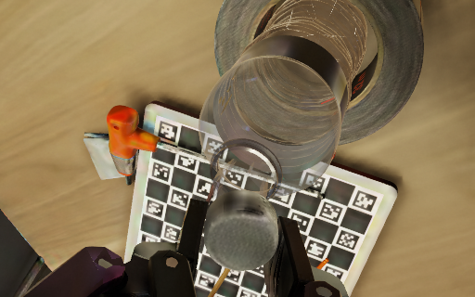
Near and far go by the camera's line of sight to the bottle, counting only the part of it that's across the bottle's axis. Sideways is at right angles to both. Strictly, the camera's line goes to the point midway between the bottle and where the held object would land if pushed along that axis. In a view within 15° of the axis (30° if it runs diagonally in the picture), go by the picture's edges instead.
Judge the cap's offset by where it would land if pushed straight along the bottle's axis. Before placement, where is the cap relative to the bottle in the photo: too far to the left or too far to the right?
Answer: It's too far to the right.
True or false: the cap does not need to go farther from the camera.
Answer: False
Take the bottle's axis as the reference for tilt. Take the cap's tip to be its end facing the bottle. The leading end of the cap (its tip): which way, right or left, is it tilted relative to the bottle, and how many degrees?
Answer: Left, 13.8°
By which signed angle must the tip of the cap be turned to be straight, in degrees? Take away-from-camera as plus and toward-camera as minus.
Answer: -7.0°
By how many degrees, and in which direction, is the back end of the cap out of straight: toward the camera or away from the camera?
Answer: 7.0°, toward the camera
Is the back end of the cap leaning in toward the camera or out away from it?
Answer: toward
